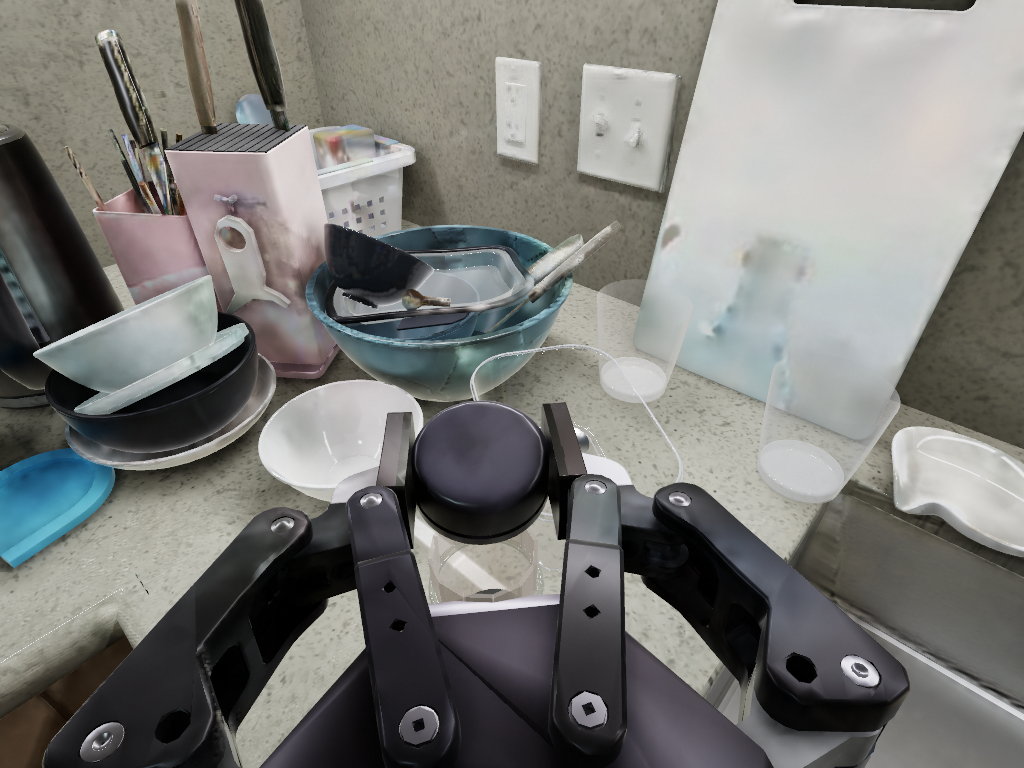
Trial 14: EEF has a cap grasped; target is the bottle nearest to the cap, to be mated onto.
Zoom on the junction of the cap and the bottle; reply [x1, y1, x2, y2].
[350, 390, 600, 640]
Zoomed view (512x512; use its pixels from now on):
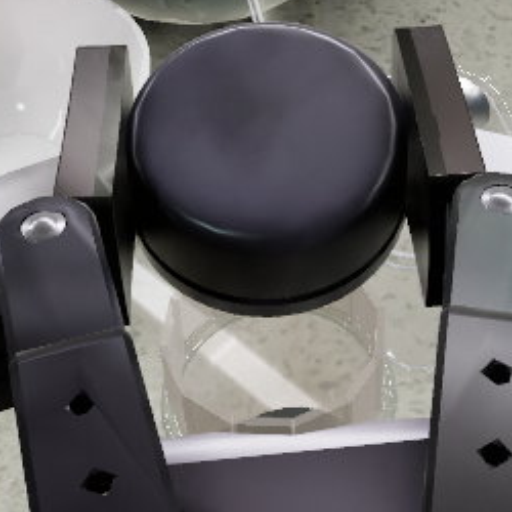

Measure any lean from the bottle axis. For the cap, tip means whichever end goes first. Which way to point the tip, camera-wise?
Toward the camera.

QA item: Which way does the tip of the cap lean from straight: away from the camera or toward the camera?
The tip leans 11° away from the camera.

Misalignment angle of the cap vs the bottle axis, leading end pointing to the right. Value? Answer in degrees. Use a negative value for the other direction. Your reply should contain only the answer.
-1

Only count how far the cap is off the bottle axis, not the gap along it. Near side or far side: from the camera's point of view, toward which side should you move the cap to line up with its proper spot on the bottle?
Near side

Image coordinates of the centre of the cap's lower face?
(269, 191)

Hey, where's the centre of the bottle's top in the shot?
(274, 326)

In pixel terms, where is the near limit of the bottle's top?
(279, 427)

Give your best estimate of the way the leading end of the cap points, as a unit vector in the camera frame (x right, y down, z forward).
[-0.02, 0.68, 0.74]

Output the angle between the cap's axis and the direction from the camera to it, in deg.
33

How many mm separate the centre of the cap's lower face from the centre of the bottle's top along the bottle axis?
24.0 mm

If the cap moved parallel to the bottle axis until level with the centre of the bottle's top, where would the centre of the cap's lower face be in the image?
(275, 294)
